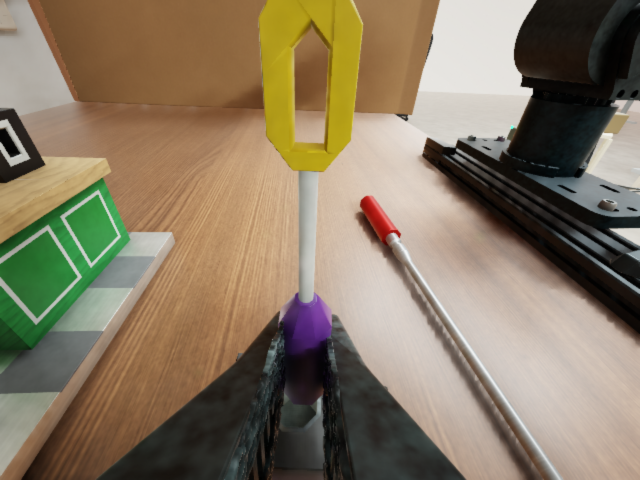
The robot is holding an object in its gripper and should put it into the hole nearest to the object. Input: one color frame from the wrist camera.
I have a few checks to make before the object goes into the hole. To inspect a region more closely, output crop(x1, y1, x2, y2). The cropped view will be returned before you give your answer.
crop(210, 300, 380, 470)
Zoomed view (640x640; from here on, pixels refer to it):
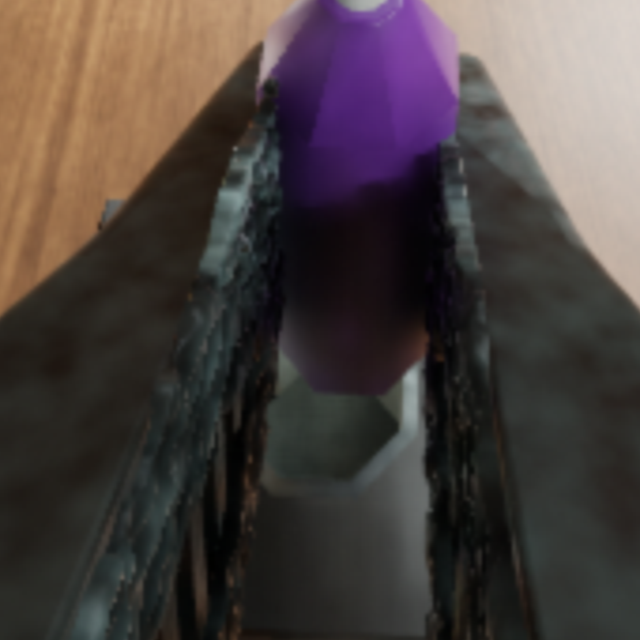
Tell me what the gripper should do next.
Shift the object 3.1 mm left and 1.8 mm to the near side. Then guide it straight in.
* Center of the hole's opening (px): [323, 386]
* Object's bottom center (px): [355, 322]
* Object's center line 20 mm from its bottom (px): [357, 201]
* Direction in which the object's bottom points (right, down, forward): [-0.04, 0.83, 0.56]
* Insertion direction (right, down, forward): [-0.05, 0.81, 0.58]
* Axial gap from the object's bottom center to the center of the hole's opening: 9.3 mm
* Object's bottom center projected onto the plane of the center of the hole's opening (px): [353, 367]
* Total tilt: 1°
